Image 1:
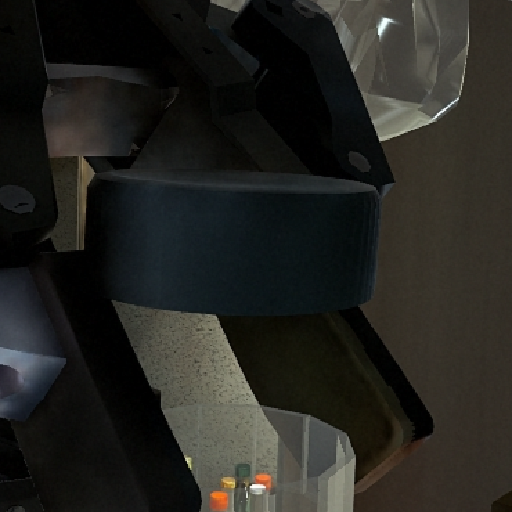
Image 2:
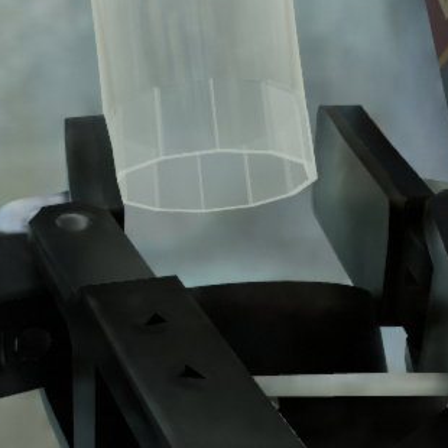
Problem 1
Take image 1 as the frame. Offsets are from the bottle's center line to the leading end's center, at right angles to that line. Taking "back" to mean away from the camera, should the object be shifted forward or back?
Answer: forward
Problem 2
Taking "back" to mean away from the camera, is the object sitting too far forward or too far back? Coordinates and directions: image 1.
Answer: too far back
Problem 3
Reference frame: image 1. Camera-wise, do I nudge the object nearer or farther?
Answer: nearer
